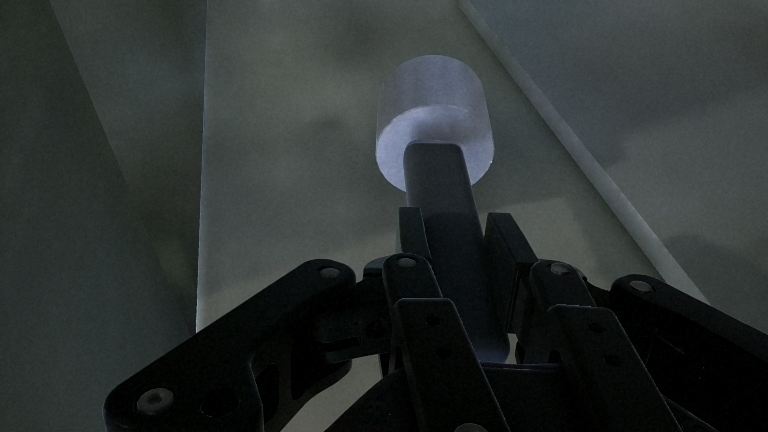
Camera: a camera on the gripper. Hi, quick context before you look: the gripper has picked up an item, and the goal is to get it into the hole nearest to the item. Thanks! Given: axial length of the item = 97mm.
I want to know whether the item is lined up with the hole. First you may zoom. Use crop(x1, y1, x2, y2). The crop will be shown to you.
crop(270, 40, 610, 380)
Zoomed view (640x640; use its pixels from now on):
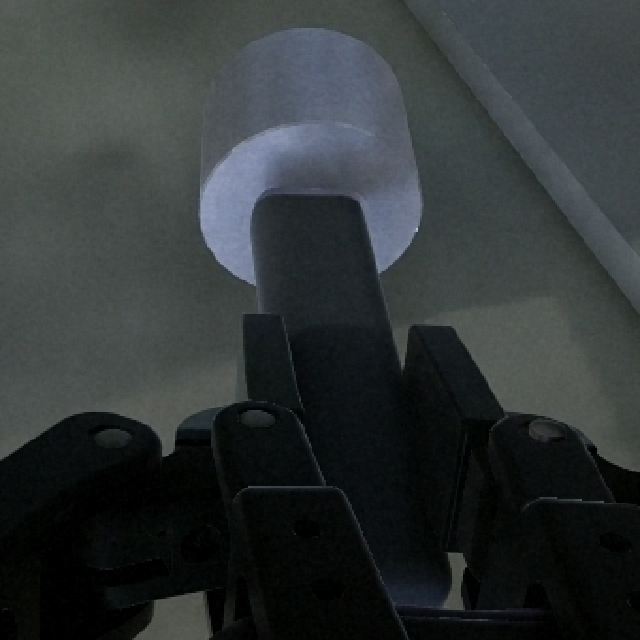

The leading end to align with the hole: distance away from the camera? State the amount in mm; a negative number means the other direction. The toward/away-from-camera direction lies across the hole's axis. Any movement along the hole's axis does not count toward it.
+11

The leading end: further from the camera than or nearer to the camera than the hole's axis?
nearer

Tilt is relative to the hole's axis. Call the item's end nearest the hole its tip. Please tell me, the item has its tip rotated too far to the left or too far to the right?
Too far to the left.

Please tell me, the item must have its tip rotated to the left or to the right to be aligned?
To the right.
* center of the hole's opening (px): (309, 216)
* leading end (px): (304, 210)
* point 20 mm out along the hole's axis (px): (314, 275)

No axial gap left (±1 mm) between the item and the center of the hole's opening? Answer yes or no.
no
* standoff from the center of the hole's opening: 10 mm
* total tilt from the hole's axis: 4 degrees
